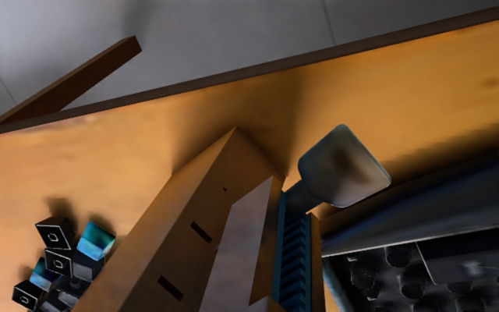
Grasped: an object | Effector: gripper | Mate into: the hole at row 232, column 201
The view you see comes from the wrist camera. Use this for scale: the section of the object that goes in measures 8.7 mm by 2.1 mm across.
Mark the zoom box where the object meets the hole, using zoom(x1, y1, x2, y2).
zoom(120, 182, 250, 312)
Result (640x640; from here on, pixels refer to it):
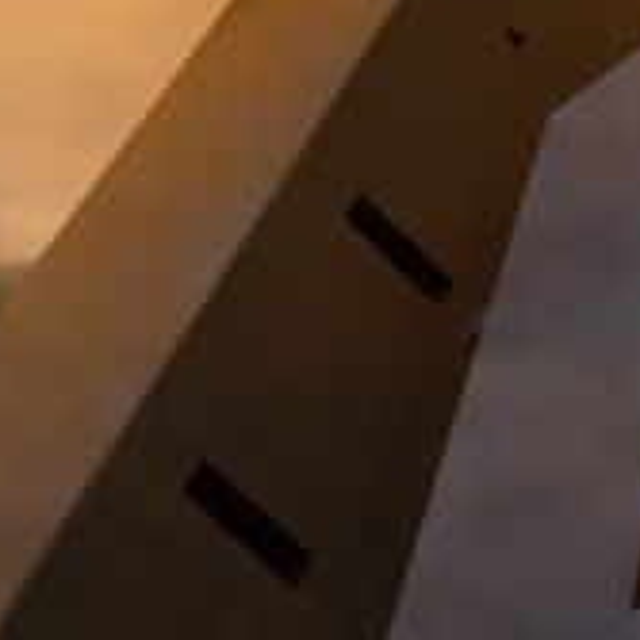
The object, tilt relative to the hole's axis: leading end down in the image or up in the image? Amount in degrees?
3 degrees down
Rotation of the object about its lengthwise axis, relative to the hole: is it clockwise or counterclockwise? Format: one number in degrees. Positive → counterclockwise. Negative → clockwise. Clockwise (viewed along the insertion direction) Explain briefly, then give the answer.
Across its leading end, its midline runs from (461,332) to (520,380)
Matched to the hole, that would run from (462,330) to (519,383)
So it's rolled about 5° counterclockwise
Final answer: 5
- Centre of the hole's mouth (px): (400,251)
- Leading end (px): (491,357)
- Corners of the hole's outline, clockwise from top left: (359,191), (455,283), (441,310), (344,217)
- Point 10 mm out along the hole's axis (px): (496,191)
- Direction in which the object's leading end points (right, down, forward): [-0.69, 0.55, 0.47]
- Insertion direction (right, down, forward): [-0.68, 0.48, 0.55]
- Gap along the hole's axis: 4.0 mm
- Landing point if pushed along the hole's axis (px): (452,378)
